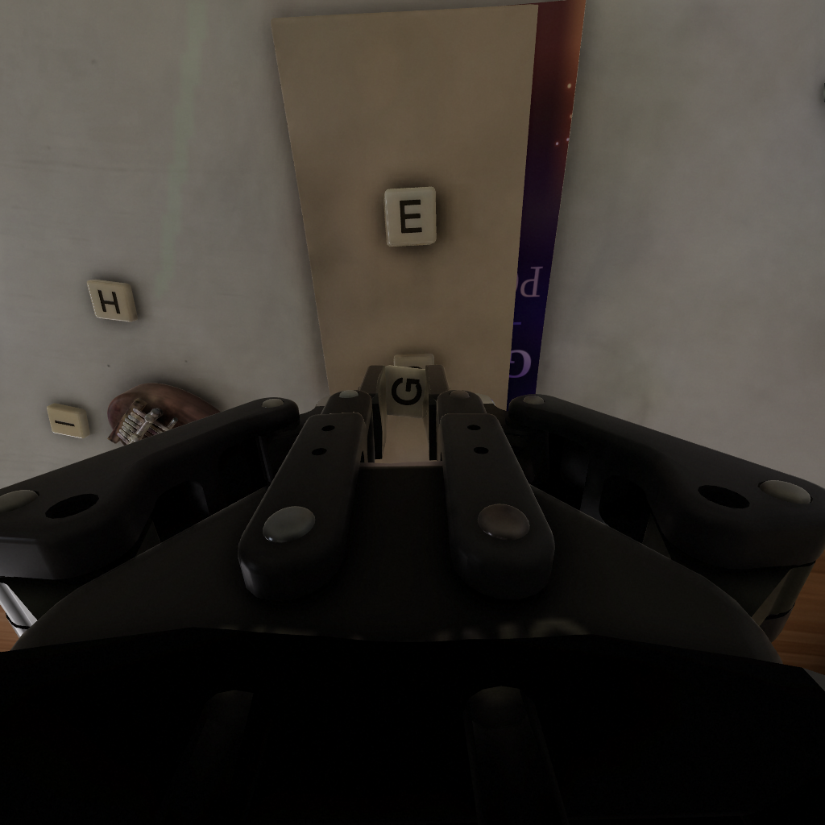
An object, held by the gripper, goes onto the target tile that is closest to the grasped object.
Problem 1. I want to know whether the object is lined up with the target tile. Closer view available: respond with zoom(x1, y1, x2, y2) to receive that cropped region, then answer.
zoom(340, 310, 470, 440)
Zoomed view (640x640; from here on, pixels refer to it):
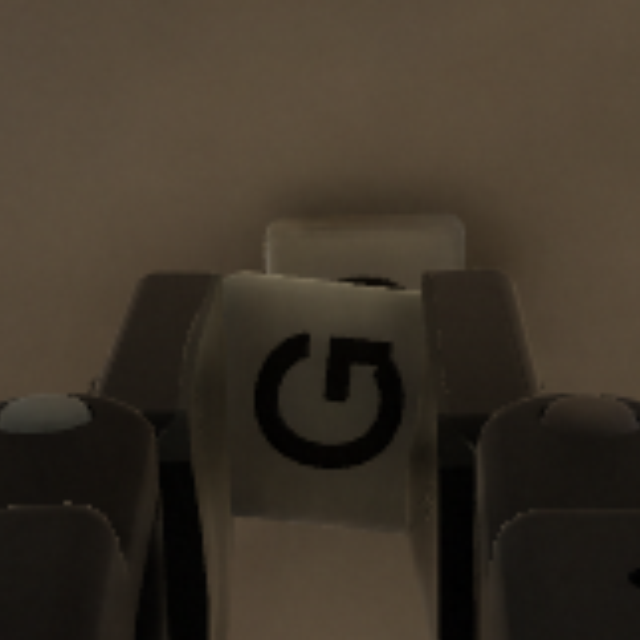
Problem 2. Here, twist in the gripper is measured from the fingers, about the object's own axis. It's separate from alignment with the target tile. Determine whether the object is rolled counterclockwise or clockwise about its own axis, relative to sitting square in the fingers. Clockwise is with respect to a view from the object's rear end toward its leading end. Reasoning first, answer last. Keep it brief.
Across its leading end, its midline runs from (212, 388) to (448, 415)
Square in the fingers, that would run from (212, 403) to (449, 399)
So it's rolled about 8° clockwise
=> clockwise
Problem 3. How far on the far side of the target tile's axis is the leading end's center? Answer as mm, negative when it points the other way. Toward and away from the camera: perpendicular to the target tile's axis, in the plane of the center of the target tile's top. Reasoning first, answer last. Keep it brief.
Leading end at (330, 401), target tile at (367, 323)
Gap along the axis ≈ 29.8 mm
Pushed straight on, it lands at (340, 277)
Its miss has a component of 44.6 px toward the camera
Scale that way ≈ 9.77 px/mm
Offset = 44.6 / 9.77 = 4.6 mm
=> -4.6
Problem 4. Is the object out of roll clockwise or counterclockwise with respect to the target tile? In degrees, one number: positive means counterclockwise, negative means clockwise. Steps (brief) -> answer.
Across its leading end, its midline runs from (212, 388) to (448, 415)
Matched to the target tile, that would run from (212, 405) to (449, 398)
So it's rolled about 8° clockwise
=> -8
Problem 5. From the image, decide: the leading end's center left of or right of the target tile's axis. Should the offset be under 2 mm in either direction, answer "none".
left
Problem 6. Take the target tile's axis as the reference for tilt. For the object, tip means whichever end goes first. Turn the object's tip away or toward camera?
toward
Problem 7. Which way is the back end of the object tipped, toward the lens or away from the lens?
Toward the lens
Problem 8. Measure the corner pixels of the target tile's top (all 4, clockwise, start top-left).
(261, 230), (466, 224), (467, 412), (272, 417)
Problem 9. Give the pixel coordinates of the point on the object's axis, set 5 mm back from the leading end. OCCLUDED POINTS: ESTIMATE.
(329, 407)
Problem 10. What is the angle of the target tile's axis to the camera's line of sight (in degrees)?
21
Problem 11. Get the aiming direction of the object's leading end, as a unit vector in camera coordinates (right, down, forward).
[0.00, -0.14, 0.99]
